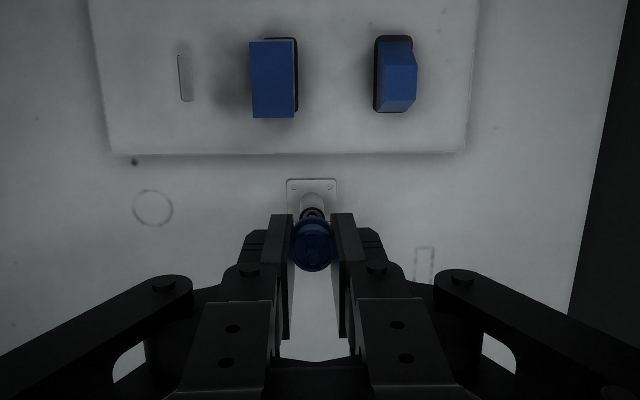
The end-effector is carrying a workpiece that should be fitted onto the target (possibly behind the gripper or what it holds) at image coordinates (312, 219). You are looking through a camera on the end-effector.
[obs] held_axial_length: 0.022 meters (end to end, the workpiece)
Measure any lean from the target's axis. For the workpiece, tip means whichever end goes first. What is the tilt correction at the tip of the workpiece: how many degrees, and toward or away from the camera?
8.0° toward the camera

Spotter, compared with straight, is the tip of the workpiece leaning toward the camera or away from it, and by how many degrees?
Away from the camera, 8.0°

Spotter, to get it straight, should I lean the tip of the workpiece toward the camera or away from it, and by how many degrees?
Toward the camera, 8.0°

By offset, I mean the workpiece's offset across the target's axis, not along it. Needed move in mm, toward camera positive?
5.3 mm
